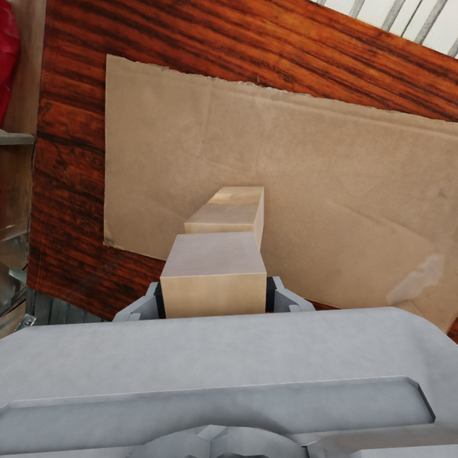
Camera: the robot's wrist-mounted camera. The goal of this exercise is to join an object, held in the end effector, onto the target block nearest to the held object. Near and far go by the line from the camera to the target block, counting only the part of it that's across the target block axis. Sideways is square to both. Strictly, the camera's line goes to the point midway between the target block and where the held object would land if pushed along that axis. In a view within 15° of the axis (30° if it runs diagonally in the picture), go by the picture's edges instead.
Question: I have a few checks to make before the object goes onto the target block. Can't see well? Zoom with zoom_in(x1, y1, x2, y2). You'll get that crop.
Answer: zoom_in(120, 190, 290, 360)
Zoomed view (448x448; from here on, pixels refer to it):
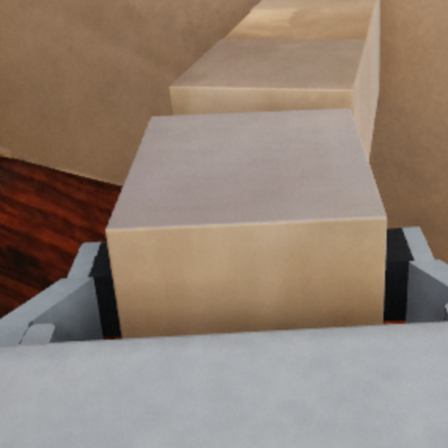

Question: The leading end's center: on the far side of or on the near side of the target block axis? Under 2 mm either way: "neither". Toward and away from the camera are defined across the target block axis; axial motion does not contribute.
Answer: far side

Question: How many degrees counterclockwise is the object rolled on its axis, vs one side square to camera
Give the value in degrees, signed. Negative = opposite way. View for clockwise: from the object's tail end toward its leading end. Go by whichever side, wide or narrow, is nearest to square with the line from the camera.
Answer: 4

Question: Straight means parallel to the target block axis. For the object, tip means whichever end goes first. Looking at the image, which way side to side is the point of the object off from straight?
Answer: Left

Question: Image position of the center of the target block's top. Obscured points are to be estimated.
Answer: (263, 178)

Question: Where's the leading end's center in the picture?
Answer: (255, 201)

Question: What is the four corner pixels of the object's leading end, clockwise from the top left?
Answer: (150, 114), (350, 107), (348, 279), (170, 286)

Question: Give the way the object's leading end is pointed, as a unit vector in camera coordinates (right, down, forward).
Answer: [-0.03, -0.38, 0.93]

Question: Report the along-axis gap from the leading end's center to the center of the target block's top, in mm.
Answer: 9.2 mm

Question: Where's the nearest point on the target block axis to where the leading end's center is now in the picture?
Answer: (257, 191)

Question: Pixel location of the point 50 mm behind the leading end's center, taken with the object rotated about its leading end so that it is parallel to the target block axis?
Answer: (208, 303)

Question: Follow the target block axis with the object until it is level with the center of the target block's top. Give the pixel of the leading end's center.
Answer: (261, 188)

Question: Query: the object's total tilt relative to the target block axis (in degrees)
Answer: 12°
